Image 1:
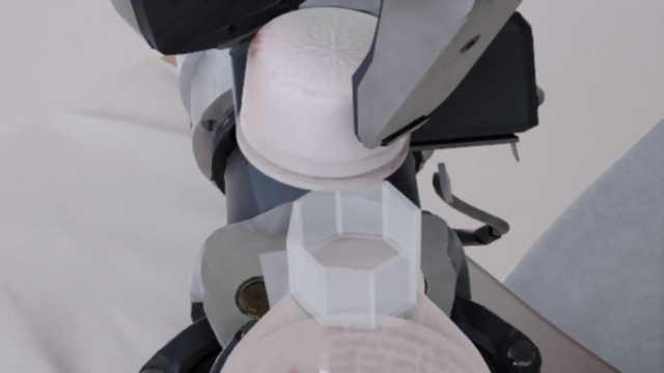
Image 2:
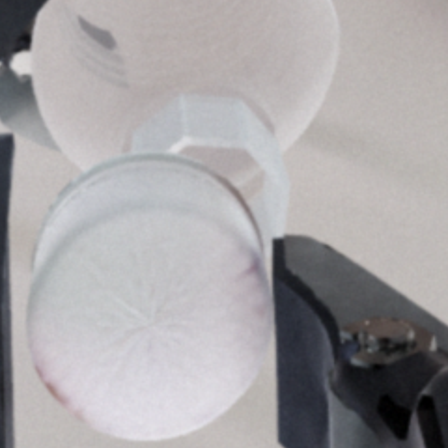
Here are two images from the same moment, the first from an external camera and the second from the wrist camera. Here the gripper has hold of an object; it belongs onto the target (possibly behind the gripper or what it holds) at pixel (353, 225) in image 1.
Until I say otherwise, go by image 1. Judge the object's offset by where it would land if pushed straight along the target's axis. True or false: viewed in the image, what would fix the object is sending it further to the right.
True

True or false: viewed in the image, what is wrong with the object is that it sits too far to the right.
False

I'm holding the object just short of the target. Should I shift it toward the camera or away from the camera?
I should shift it toward the camera.

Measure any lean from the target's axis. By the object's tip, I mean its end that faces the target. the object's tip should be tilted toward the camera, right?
no

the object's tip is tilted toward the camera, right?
yes

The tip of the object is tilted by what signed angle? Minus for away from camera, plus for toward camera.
+6°

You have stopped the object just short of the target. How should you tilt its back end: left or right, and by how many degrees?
Left, 6°

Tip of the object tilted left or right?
Left
